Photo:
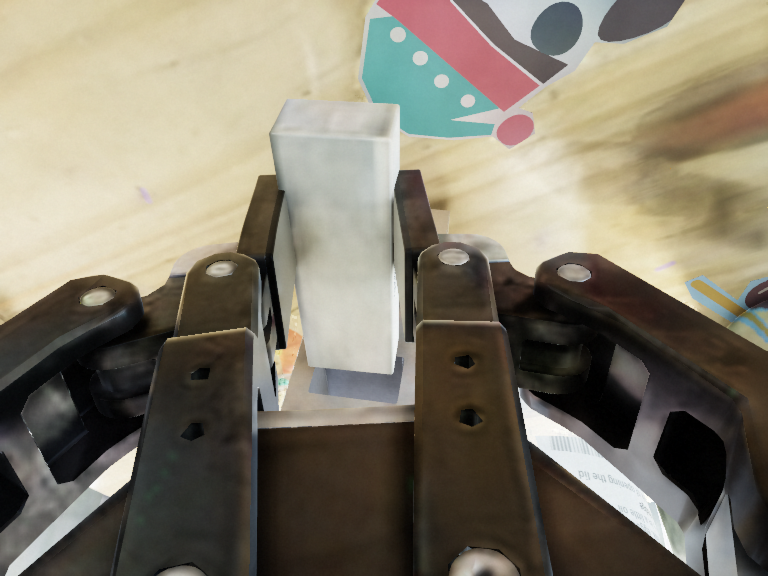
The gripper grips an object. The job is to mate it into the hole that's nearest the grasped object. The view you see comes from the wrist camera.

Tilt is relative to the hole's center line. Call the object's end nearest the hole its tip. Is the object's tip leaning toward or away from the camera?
It's leaning toward the camera.
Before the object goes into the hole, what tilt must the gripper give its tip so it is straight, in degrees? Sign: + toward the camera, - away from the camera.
-4°
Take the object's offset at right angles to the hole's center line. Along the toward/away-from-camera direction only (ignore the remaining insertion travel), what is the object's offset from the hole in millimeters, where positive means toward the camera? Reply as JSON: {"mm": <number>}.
{"mm": -6}
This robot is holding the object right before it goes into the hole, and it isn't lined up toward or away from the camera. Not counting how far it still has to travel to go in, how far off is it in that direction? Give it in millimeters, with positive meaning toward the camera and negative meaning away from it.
-6 mm
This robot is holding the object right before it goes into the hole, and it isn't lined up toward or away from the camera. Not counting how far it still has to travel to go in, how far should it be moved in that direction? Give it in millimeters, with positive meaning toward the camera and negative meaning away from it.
+6 mm
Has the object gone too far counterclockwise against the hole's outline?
Yes
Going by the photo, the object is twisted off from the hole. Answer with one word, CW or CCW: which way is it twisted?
CCW
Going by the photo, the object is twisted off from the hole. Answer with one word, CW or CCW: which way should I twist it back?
CW
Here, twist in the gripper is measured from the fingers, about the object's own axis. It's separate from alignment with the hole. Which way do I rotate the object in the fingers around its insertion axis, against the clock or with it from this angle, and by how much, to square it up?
Against the clock, 11°
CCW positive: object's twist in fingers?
-11°
